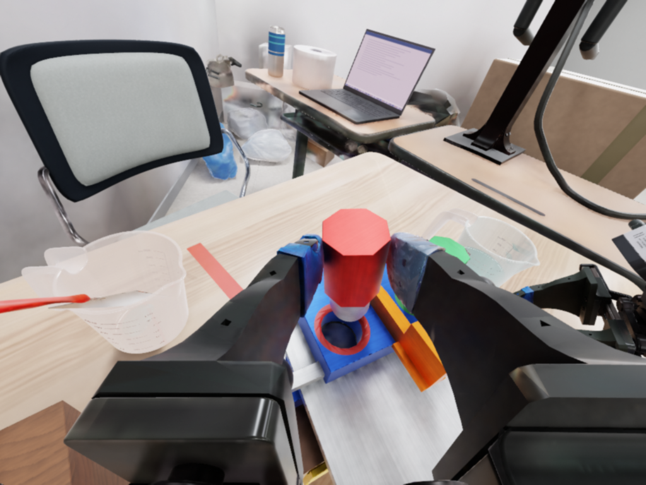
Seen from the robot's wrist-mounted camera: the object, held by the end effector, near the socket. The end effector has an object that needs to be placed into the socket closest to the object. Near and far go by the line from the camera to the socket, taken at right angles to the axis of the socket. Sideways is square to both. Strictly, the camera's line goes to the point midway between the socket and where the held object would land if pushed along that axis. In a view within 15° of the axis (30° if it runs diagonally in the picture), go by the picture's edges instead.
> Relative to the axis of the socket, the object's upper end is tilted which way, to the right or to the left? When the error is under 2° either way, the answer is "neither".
left

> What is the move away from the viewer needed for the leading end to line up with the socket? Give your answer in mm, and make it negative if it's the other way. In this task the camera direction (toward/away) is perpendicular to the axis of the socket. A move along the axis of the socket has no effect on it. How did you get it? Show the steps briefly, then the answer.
Leading end at [349, 305], socket at [342, 326]
Gap along the axis ≈ 5.4 mm
Pushed straight in, it lands at [347, 311]
Its miss has a component of 16.4 px away from the viewer
Scale that way ≈ 1.43 px/mm
Offset = 16.4 / 1.43 = 11.5 mm
Answer: -11.5

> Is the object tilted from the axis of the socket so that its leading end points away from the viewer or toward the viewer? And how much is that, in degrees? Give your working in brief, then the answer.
Leading end at [349, 305]
50 mm back along its center line: [353, 250]
If it were straight, that would be at [372, 245]
The difference has a component of 10.3 px toward the viewer
At about 1.41 px/mm, that's 10.3 / 1.41 = 7.3 mm
Its upper end leans asin(7.3 / 50) = 8° that way, so its leading end points away from the viewer
Answer: 8° away
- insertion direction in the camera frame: [-0.16, 0.73, 0.67]
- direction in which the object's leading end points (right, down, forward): [0.03, 0.68, 0.74]
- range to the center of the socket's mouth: 16.2 cm
